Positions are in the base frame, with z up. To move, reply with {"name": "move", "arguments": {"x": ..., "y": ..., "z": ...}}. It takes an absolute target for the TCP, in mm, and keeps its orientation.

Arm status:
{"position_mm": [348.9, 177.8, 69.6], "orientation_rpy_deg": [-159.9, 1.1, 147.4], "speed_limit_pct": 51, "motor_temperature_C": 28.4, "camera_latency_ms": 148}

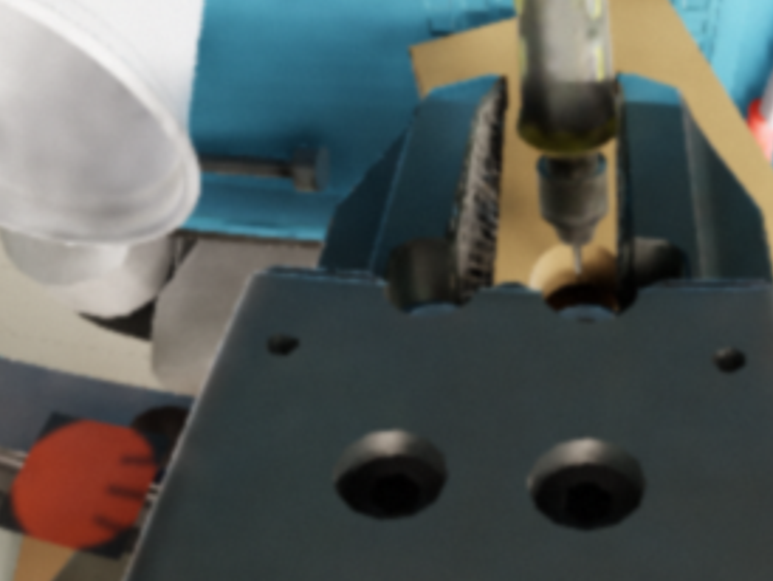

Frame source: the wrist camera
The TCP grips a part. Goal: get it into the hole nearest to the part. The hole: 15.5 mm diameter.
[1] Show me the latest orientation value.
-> [-159.9, 1.1, 147.4]
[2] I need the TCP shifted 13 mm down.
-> {"name": "move", "arguments": {"x": 348.9, "y": 177.8, "z": 56.6}}
